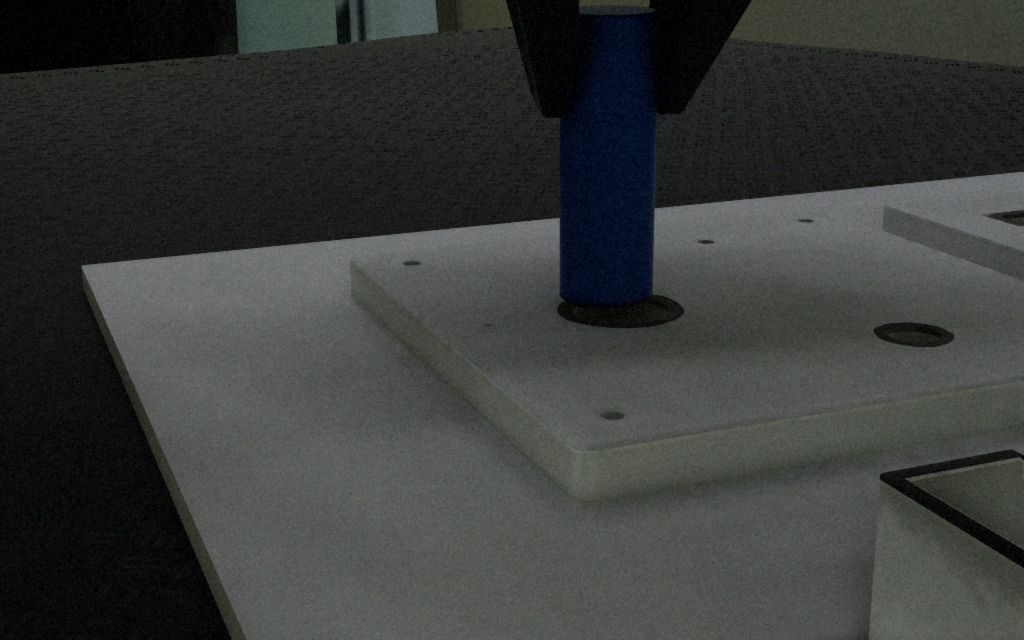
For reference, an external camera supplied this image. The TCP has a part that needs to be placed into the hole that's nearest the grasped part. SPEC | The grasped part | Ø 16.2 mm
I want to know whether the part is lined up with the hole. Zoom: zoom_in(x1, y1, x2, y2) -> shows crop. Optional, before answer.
zoom_in(360, 20, 820, 480)
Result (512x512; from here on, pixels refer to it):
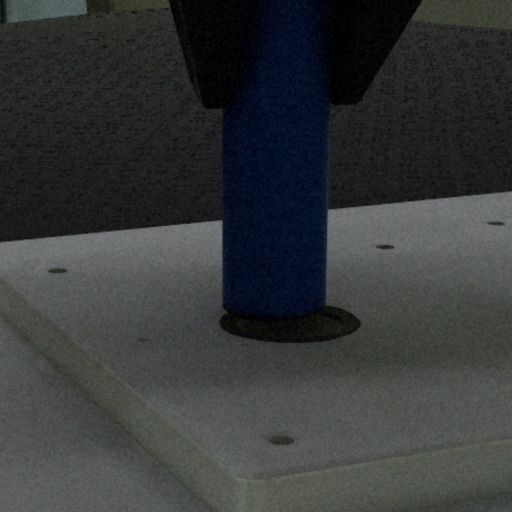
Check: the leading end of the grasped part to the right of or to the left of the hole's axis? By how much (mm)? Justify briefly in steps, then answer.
Leading end at (273, 308), hole at (289, 322)
Gap along the axis ≈ 1.7 mm
Pushed straight in, it lands at (273, 318)
Its miss has a component of 16.0 px to the left
Scale that way ≈ 6.4 px/mm
Offset = 16.0 / 6.4 = 2.5 mm
Answer: 2.5 mm left
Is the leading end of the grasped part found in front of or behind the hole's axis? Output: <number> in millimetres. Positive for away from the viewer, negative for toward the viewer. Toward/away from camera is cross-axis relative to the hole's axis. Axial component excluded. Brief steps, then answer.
Leading end at (273, 308), hole at (289, 322)
Gap along the axis ≈ 1.7 mm
Pushed straight in, it lands at (273, 318)
Its miss has a component of 3.4 px away from the viewer
Scale that way ≈ 1.82 px/mm
Offset = 3.4 / 1.82 = 1.9 mm
Answer: 1.9
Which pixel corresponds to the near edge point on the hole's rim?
(289, 338)
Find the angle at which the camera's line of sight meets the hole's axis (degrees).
73
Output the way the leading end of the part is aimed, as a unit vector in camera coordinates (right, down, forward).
[0.01, 0.95, 0.31]
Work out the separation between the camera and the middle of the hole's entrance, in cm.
24.9 cm
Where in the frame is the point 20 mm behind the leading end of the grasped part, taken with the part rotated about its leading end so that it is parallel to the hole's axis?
(275, 182)
